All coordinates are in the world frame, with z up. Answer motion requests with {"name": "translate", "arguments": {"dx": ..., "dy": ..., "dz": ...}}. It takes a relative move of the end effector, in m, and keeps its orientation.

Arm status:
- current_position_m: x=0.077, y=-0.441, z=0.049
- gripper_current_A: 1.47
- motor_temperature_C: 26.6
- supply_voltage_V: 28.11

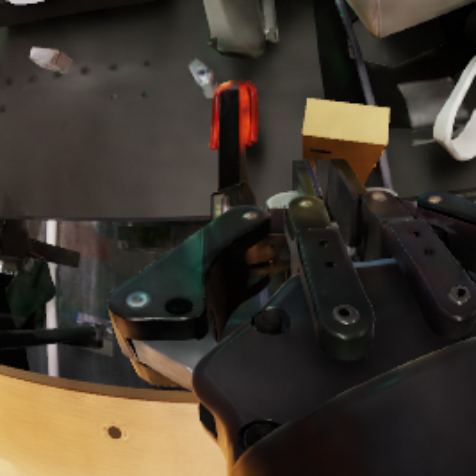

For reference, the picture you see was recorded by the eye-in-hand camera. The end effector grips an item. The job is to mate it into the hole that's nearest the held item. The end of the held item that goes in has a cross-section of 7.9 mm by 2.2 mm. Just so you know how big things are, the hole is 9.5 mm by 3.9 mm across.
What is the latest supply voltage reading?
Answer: 28.11 V

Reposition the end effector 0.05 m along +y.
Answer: {"name": "translate", "arguments": {"dx": 0.000, "dy": 0.050, "dz": 0.000}}
